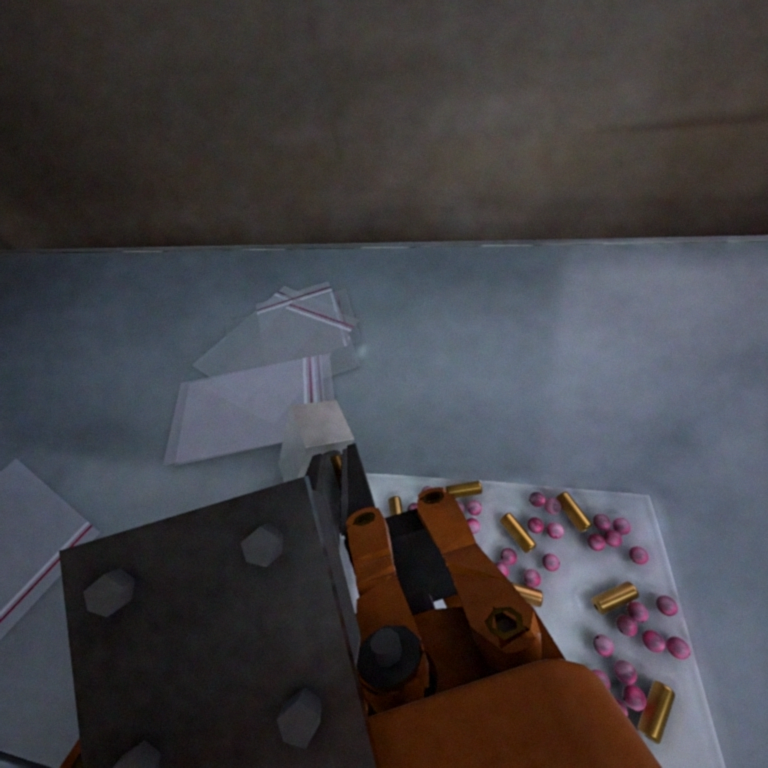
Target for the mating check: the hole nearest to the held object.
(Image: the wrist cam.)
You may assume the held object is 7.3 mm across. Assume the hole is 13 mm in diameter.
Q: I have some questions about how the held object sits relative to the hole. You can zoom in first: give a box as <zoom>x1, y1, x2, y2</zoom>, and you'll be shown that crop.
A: <zoom>260, 420, 360, 520</zoom>
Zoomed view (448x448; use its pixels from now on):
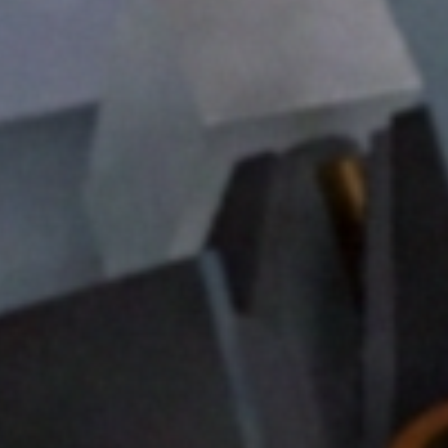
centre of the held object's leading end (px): x=332, y=173
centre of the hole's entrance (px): x=309, y=170
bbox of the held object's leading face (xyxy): [300, 152, 364, 193]
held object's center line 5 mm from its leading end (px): x=348, y=211
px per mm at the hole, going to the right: 8.9
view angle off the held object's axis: 61°
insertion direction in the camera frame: [-0.41, -0.70, 0.59]
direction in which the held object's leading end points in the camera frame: [-0.40, -0.71, 0.58]
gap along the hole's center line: 6.0 mm
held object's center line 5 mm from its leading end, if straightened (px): x=348, y=211
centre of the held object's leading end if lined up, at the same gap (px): x=327, y=213
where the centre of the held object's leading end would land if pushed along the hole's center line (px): x=314, y=129
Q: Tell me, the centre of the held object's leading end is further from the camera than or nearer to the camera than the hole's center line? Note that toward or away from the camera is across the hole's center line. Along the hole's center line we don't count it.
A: nearer
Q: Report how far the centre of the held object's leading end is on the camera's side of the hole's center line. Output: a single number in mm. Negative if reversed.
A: 8.0
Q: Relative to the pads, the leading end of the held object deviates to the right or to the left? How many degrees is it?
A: left, 9°
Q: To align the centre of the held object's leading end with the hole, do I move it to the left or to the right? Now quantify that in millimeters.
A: left, 2.2 mm
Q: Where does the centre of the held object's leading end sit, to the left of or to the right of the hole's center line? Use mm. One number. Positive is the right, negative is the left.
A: 2.2
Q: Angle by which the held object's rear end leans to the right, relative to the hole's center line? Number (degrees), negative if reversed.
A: 0
